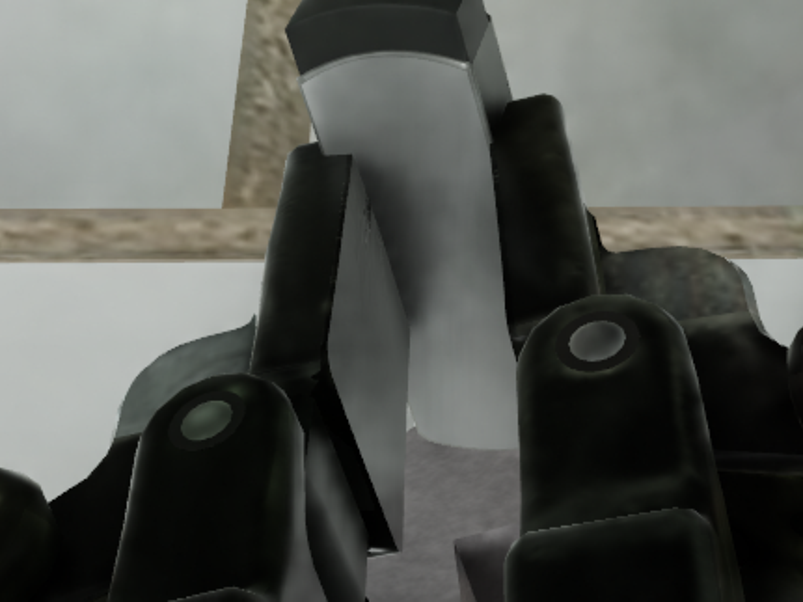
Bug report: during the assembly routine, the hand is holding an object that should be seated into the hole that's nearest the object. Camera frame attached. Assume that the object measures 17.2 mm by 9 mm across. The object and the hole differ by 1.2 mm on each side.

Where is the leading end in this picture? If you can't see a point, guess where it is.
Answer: [507, 421]
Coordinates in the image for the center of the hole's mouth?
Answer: [537, 555]
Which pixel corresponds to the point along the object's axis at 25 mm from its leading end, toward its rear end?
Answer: [452, 242]
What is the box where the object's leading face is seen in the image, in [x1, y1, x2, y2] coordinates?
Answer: [432, 391, 581, 452]
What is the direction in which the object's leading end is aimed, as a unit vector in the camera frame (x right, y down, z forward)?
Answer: [0.24, 0.84, 0.50]
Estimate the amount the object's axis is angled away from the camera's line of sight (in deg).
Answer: 48 degrees
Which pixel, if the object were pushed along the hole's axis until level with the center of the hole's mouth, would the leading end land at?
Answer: [558, 578]
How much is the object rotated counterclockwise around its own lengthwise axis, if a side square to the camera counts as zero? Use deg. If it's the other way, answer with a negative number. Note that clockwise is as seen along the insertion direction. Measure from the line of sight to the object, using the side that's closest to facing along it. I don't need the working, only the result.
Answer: -24
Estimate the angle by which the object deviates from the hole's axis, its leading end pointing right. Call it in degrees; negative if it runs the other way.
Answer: -1
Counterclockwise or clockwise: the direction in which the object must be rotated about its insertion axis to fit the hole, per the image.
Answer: counterclockwise
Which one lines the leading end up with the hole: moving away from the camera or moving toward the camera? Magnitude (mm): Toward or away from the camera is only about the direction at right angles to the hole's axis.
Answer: Away, 4.4 mm
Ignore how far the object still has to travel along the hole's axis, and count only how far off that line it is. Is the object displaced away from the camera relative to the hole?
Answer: No
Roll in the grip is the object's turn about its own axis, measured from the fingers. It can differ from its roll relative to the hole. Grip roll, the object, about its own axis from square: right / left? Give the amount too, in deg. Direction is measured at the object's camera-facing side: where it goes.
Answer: Left, 14 degrees
